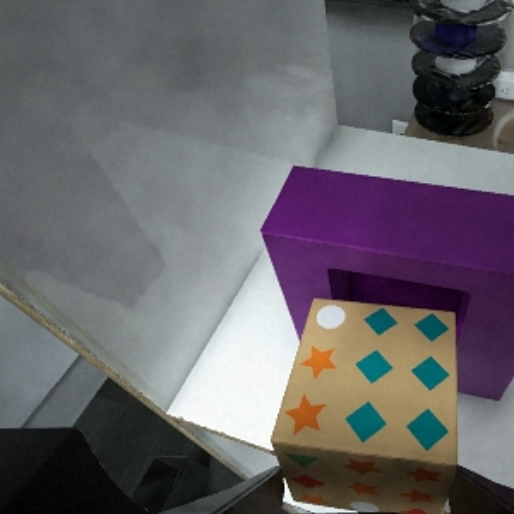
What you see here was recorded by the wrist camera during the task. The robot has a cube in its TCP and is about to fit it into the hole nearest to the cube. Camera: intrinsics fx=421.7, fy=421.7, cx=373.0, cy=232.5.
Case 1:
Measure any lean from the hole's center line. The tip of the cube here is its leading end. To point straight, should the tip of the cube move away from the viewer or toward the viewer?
toward
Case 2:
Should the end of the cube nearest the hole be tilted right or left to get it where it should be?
right
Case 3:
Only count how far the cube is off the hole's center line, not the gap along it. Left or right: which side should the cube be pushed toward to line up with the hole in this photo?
right
